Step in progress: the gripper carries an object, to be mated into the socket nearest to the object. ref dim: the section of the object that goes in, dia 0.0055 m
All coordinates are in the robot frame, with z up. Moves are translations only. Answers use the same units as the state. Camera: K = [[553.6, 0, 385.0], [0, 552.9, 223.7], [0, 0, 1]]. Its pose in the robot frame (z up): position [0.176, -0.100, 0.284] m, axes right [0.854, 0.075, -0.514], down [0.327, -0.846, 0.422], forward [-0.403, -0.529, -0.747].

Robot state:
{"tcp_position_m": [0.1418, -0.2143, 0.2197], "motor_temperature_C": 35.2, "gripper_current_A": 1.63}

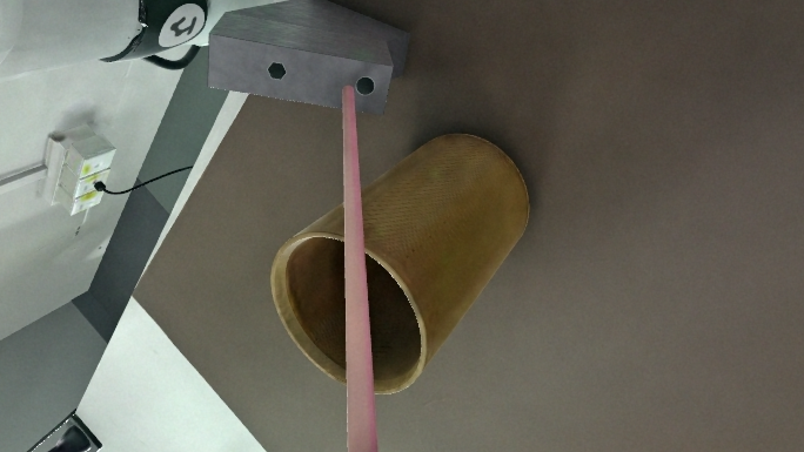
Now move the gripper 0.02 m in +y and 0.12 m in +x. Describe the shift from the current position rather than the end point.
[0.1200, 0.0200, 0.0000]
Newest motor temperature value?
35.2 C
